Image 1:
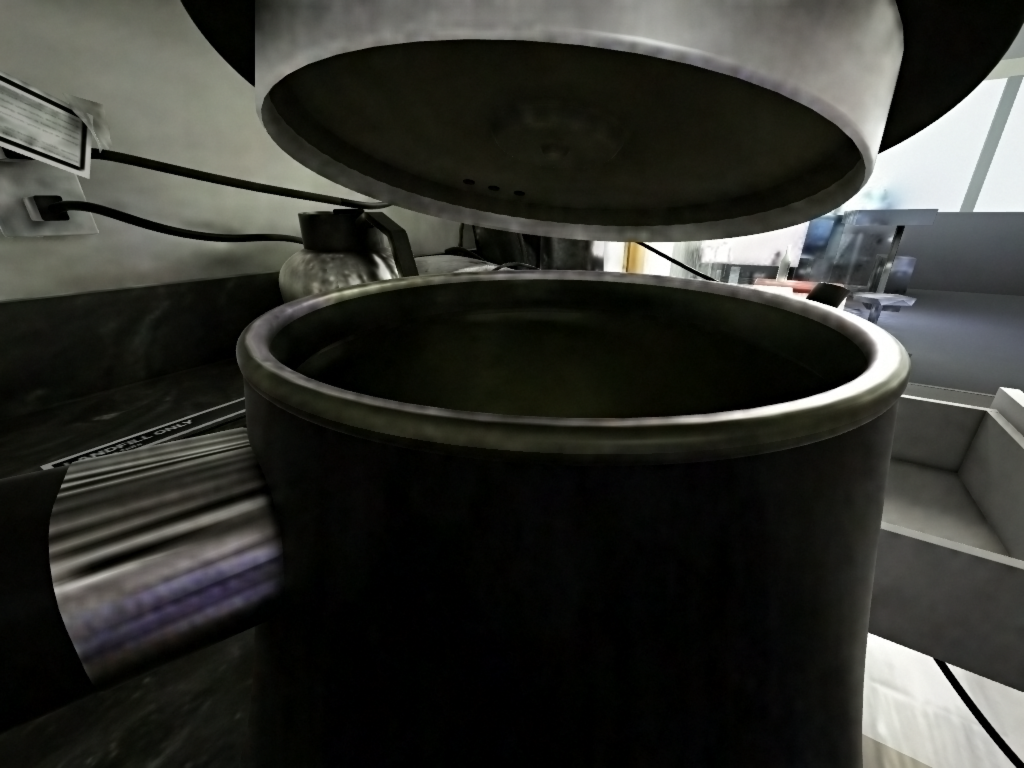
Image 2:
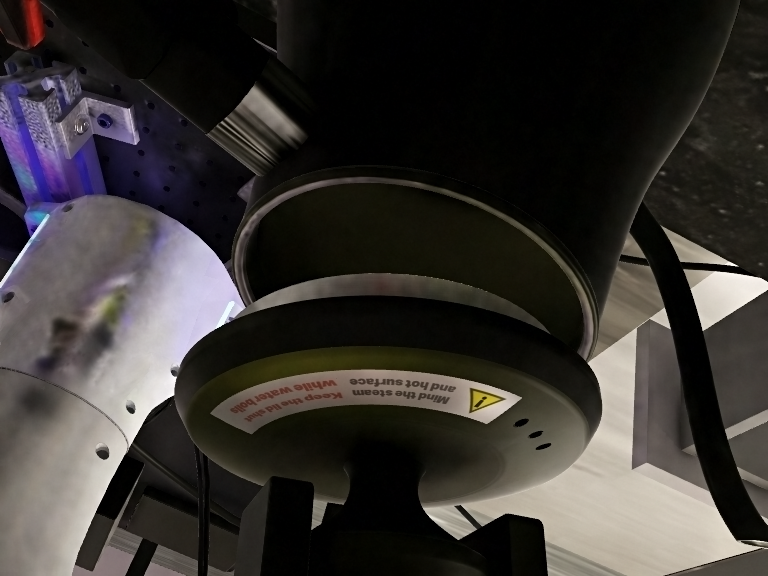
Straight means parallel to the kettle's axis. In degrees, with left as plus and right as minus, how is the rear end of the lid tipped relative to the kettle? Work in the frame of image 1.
-6°

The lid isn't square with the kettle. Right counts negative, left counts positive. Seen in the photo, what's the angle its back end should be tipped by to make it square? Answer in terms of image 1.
6°

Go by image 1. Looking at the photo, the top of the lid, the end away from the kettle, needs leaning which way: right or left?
left

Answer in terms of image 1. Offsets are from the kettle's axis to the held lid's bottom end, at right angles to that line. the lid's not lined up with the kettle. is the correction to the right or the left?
to the right

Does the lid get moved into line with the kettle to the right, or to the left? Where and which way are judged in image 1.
right

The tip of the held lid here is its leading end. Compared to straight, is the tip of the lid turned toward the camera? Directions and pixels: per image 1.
Yes

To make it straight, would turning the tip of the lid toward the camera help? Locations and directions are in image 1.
No

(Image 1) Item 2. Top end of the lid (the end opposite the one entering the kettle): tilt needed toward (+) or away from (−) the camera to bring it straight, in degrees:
12°
